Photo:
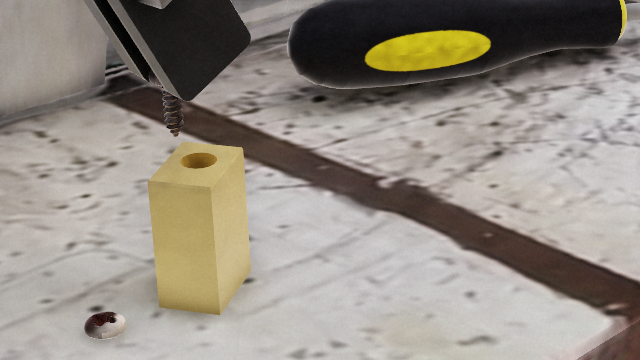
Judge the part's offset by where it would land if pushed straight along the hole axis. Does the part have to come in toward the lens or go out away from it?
in

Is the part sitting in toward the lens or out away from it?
out

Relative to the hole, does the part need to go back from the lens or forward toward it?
Forward toward the lens, 4.3 mm.

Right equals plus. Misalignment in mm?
-4.6 mm
